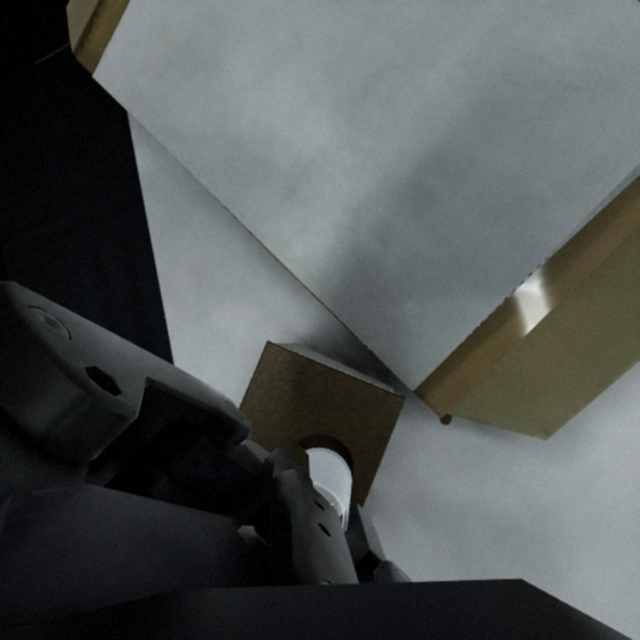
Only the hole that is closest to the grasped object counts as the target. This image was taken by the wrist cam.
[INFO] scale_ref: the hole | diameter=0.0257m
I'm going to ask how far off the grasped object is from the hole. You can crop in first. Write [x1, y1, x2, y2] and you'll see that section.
[250, 400, 390, 540]
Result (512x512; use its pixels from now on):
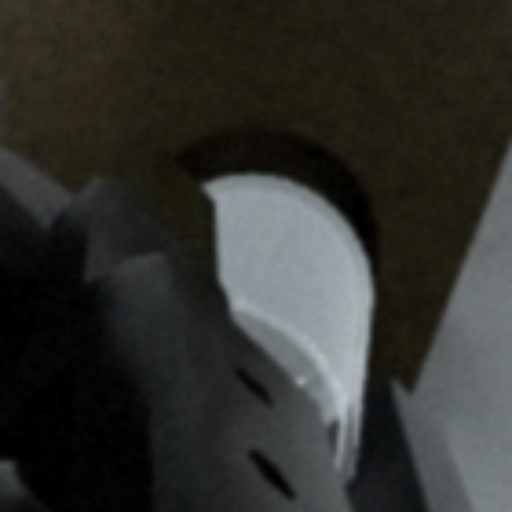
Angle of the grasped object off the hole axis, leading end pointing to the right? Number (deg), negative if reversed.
+7
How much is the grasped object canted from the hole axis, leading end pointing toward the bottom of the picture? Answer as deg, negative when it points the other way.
-7
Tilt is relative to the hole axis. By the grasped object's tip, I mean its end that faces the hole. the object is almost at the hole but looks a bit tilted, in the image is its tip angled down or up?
its tip is angled up.
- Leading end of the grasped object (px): (256, 285)
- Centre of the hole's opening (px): (254, 252)
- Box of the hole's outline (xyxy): [129, 126, 379, 380]
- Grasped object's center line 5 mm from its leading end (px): (249, 306)
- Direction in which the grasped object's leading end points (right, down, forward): [0.12, -0.05, 0.99]
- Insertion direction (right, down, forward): [0.00, 0.08, 1.00]
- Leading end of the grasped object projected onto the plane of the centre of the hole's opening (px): (255, 249)
